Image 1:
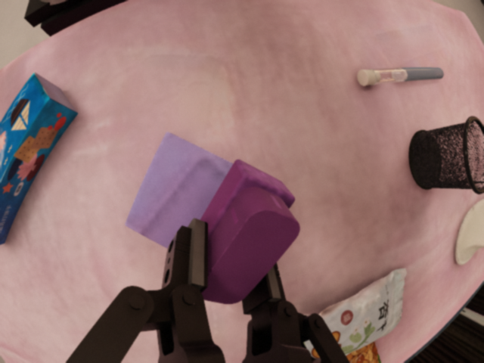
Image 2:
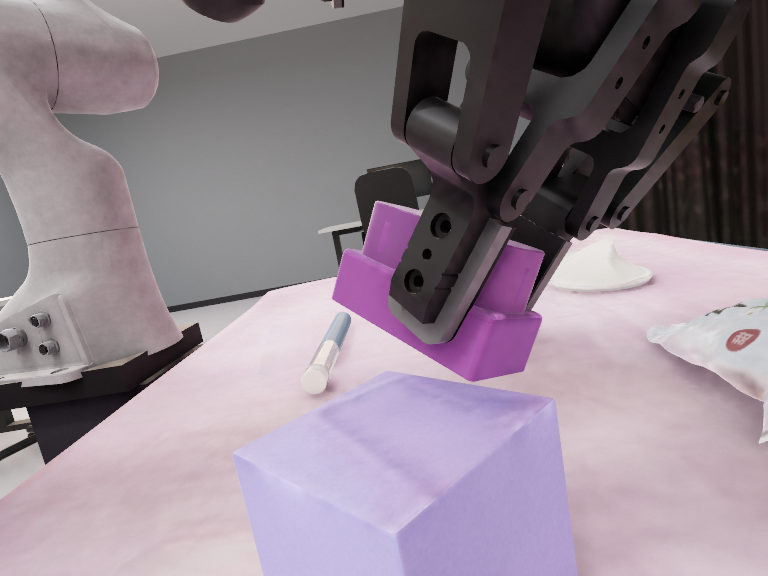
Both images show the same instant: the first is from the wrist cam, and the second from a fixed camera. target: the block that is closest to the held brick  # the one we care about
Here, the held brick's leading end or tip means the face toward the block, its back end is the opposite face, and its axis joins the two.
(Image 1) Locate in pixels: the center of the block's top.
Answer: (189, 202)
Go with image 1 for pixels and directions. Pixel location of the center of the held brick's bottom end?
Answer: (230, 218)
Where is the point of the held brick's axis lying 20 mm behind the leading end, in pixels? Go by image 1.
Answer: (237, 241)
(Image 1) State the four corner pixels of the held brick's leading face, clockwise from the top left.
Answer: (236, 157), (283, 182), (226, 262), (182, 249)
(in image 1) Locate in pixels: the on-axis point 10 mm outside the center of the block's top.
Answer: (187, 204)
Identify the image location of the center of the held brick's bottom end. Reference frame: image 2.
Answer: (421, 332)
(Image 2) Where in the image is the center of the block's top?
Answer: (390, 424)
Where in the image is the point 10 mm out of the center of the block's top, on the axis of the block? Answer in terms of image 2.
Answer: (384, 392)
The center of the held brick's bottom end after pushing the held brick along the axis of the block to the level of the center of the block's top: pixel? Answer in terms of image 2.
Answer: (431, 388)
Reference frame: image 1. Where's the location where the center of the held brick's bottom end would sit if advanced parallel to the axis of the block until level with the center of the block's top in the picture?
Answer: (228, 213)
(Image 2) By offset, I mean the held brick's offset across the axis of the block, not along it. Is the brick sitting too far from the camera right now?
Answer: Yes
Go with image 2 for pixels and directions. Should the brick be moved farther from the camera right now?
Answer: No
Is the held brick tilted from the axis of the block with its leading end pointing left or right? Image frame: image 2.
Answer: Left
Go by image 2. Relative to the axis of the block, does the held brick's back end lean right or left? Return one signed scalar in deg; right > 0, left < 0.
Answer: 26
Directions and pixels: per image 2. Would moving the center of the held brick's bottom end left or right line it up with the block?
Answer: Left
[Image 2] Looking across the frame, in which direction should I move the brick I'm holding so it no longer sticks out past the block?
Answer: To the left.
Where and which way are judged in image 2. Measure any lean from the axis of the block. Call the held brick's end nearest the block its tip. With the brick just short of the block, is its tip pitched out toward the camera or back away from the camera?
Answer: Back away from the camera
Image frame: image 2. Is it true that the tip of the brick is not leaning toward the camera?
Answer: Yes
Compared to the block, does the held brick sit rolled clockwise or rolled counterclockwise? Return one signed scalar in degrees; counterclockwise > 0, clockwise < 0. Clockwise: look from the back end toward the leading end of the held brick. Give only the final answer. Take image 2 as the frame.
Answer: -1
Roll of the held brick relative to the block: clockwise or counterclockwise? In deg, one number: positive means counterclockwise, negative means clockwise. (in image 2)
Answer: -1
